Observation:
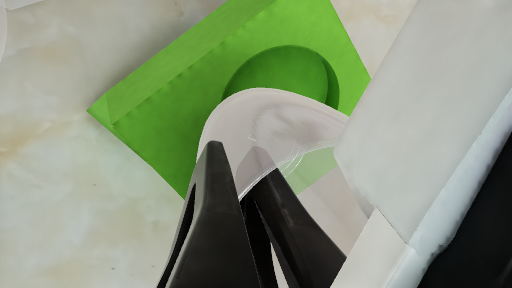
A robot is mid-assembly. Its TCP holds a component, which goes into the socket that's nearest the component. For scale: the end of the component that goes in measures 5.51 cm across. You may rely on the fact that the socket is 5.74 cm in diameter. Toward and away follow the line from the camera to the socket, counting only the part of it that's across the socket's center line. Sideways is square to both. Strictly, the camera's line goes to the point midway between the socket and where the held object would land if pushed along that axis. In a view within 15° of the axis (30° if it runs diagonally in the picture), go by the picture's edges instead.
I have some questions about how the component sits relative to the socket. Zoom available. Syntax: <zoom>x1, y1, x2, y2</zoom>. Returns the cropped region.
<zoom>110, 0, 390, 280</zoom>
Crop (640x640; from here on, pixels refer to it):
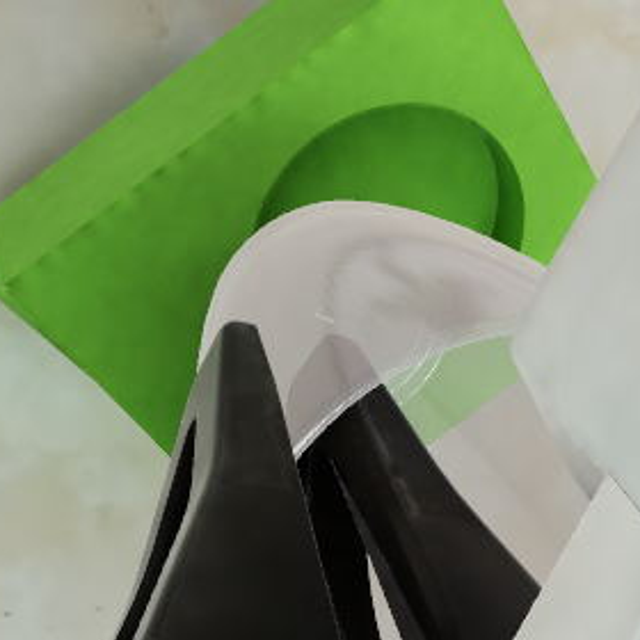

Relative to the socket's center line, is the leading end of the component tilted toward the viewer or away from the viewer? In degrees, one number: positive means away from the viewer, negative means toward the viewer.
+3

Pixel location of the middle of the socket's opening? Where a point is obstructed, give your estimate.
[391, 245]

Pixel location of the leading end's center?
[329, 316]

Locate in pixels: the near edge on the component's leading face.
[257, 227]

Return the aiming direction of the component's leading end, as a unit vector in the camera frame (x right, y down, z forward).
[-0.28, -0.43, 0.86]

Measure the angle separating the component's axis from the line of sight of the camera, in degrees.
30

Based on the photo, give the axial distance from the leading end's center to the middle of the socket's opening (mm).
5.4

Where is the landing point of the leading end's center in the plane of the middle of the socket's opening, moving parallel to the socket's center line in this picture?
[321, 304]

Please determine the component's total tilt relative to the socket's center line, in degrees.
3
